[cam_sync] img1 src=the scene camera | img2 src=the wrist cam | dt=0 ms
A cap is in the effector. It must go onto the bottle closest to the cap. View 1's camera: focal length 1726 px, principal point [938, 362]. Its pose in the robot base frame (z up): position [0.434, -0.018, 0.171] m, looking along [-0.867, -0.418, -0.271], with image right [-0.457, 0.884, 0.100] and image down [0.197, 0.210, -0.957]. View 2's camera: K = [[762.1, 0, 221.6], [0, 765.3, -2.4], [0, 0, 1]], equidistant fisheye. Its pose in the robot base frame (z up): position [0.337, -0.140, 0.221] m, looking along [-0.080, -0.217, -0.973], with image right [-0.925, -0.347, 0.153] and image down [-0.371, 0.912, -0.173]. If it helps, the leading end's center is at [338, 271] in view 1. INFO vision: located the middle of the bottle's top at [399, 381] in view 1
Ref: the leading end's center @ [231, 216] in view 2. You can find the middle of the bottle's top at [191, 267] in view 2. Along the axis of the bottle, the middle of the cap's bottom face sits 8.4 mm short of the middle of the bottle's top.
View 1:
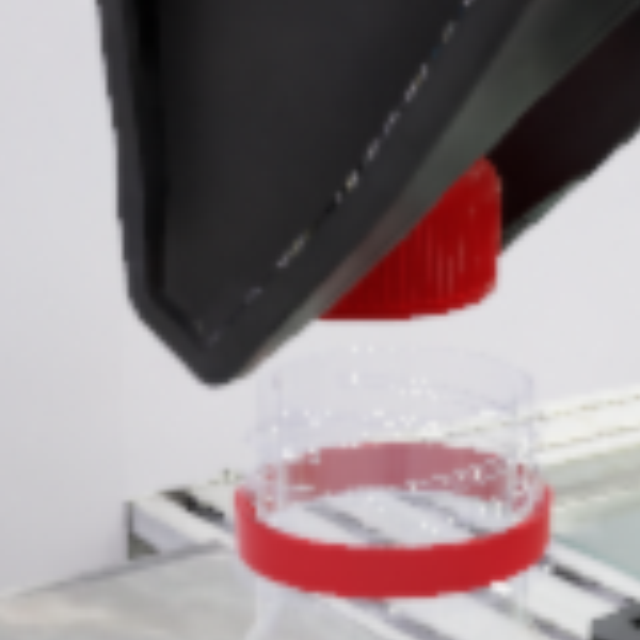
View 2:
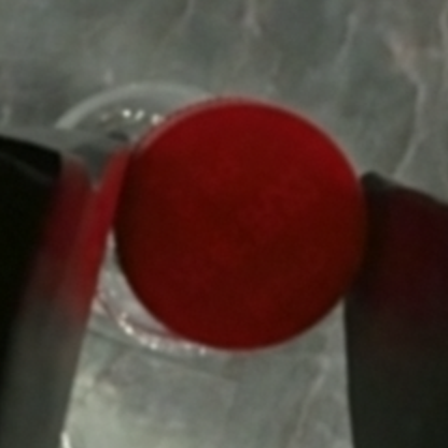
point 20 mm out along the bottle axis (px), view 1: [402, 164]
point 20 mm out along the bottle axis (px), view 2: [212, 300]
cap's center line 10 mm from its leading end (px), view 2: [243, 231]
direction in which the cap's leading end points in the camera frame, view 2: [-0.11, 0.12, 0.99]
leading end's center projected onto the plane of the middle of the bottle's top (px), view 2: [221, 209]
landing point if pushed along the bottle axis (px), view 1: [337, 359]
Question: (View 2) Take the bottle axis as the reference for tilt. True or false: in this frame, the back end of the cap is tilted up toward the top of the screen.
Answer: False
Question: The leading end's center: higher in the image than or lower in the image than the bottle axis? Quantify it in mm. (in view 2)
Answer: higher, 7.7 mm
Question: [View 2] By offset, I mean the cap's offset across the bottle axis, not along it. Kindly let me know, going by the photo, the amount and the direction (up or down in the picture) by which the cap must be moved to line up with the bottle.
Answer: Down, 7.7 mm
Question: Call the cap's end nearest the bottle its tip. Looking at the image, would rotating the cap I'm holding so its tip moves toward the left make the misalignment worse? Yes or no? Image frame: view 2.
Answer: No
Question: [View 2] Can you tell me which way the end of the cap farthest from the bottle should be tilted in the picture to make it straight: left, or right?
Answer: Right
